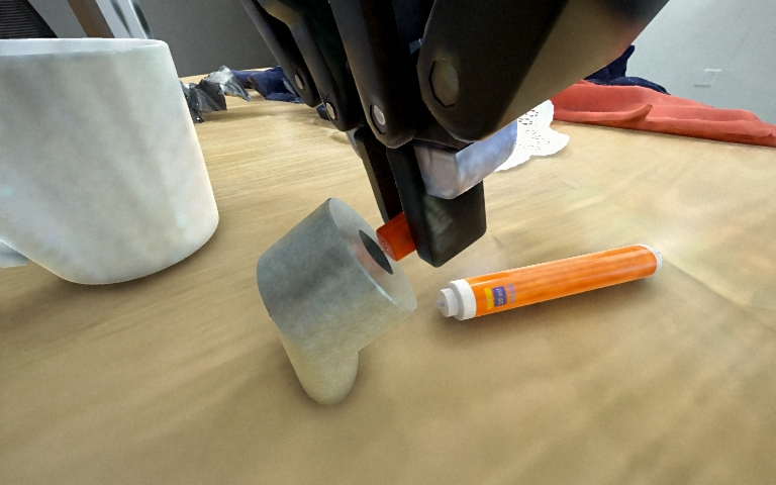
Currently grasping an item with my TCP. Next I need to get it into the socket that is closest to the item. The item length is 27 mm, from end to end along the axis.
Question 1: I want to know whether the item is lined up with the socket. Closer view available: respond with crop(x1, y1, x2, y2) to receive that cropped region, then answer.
crop(340, 190, 450, 300)
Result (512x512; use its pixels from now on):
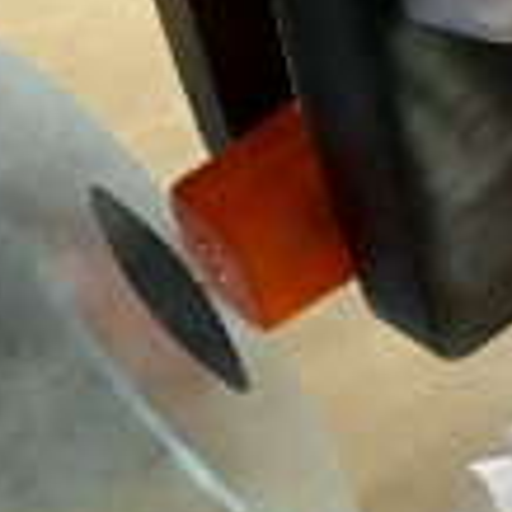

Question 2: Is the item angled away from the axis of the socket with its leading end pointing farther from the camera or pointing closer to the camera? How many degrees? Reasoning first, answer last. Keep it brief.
If it were straight, the item would be seen about 80° from end-on
It's seen about 104° from end-on
Its rear end leans 104 - 80 = 24° farther from the camera, so its leading end points closer to the camera
=> 24 deg closer

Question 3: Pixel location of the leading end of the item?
(213,263)

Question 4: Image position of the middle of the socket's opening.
(170,287)

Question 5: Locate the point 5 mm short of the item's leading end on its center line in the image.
(275,222)

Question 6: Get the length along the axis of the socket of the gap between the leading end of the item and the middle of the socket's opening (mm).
3.2

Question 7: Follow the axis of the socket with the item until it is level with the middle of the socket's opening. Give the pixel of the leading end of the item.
(175,292)

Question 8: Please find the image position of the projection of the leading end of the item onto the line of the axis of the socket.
(209,258)
